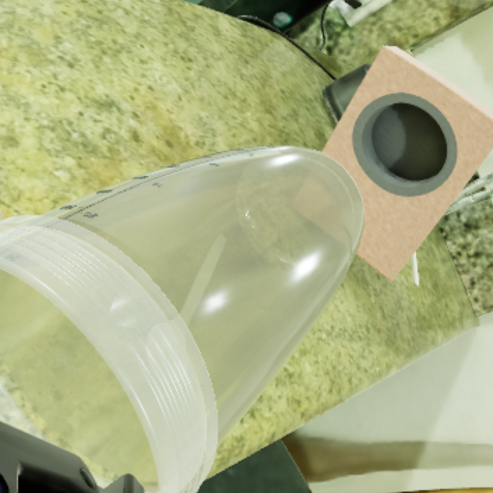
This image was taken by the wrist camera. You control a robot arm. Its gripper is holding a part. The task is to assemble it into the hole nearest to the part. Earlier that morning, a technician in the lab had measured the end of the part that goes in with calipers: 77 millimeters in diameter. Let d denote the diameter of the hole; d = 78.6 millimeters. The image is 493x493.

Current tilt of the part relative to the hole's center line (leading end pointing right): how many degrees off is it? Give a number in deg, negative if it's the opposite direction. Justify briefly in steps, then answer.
Leading end at [304, 208]
50 mm back along its center line: [257, 239]
If it were straight, that would be at [260, 236]
The difference has a component of 2.8 px left
At about 2.16 px/mm, that's 2.8 / 2.16 = 1.3 mm
Its back end leans asin(1.3 / 50) = 1° that way, so its leading end points right
So: 1

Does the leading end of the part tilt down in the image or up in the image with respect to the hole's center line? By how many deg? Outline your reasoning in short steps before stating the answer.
Leading end at [304, 208]
50 mm back along its center line: [257, 239]
If it were straight, that would be at [260, 236]
The difference has a component of 3.8 px down in the image
At about 2.1 px/mm, that's 3.8 / 2.1 = 1.8 mm
Its back end leans asin(1.8 / 50) = 2° that way, so its leading end points up in the image
So: 2 degrees up

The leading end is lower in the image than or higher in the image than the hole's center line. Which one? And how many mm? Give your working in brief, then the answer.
Leading end at [304, 208], hole at [403, 145]
Gap along the axis ≈ 267.4 mm
Pushed straight in, it lands at [413, 141]
Its miss has a component of 5.9 px up in the image
Scale that way ≈ 1.05 px/mm
Offset = 5.9 / 1.05 = 5.6 mm
So: 5.6 mm higher

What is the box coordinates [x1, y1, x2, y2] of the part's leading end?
[247, 146, 365, 266]

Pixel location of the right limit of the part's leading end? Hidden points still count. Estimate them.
[364, 226]

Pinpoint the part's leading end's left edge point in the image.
[247, 193]

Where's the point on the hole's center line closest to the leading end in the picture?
[287, 214]
